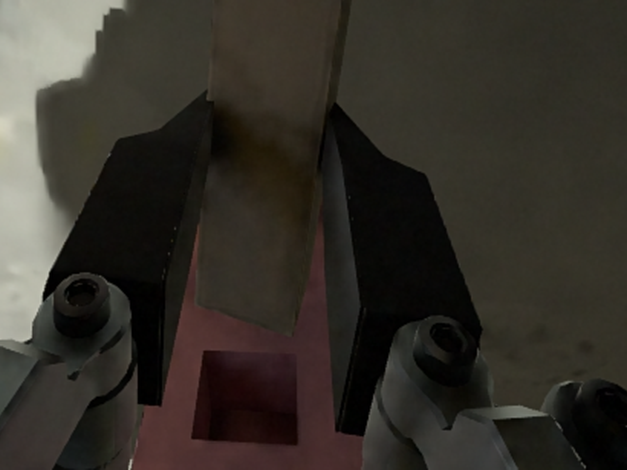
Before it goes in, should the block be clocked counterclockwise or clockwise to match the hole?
counterclockwise

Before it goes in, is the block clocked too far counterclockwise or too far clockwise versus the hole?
clockwise

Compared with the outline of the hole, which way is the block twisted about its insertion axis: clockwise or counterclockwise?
It's twisted clockwise.

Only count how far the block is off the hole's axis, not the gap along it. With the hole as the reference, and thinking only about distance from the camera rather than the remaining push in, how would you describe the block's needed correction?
Closer to the camera

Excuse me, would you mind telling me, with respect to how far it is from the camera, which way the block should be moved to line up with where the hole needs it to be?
Nearer the camera

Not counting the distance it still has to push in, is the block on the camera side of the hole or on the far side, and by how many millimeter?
On the far side, 3.1 mm.

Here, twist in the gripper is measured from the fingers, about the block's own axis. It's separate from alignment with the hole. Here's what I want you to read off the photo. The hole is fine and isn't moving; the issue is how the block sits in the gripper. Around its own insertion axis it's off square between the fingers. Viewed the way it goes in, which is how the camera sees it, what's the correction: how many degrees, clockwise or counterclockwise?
13 degrees counterclockwise

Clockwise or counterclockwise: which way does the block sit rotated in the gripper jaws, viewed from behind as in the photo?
Clockwise

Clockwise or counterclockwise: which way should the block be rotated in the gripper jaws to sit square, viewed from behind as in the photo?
Counterclockwise

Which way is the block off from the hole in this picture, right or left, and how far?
Right, 3.8 mm

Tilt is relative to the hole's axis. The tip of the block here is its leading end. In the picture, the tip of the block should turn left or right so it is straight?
right

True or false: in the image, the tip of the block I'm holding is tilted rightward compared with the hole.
False

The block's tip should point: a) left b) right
b

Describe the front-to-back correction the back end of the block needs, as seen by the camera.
Leaning toward the camera

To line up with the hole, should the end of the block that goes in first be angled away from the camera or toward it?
away

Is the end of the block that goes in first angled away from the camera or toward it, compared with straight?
toward
